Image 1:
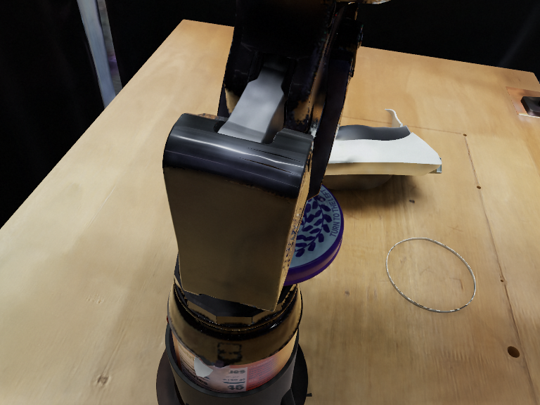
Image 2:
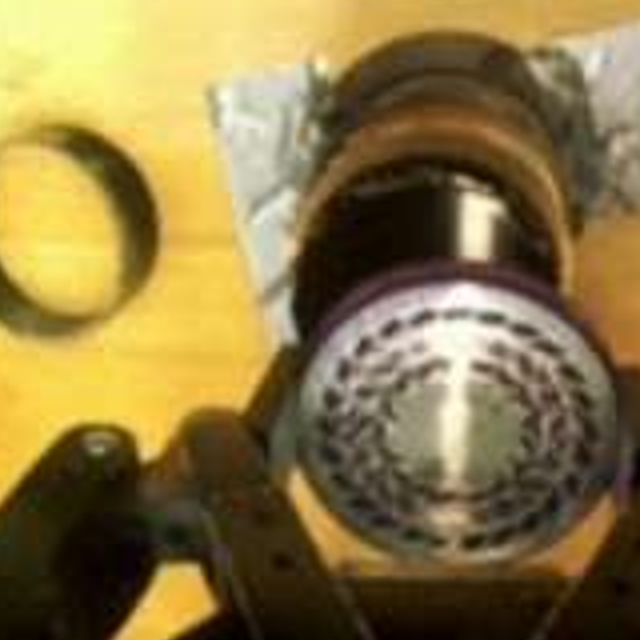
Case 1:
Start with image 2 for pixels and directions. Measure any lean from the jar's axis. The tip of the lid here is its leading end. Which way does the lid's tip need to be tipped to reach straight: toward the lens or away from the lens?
Toward the lens, by 2°.

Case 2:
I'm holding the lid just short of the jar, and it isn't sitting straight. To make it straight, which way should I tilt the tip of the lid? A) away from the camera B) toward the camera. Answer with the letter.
B

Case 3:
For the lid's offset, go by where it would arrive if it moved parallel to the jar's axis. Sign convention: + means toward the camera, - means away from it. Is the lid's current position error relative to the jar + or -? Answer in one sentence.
The error is -.

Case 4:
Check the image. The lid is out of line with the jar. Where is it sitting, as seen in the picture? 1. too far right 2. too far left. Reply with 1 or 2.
1

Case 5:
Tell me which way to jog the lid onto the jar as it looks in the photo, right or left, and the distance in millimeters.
Left, 9.1 millimeters
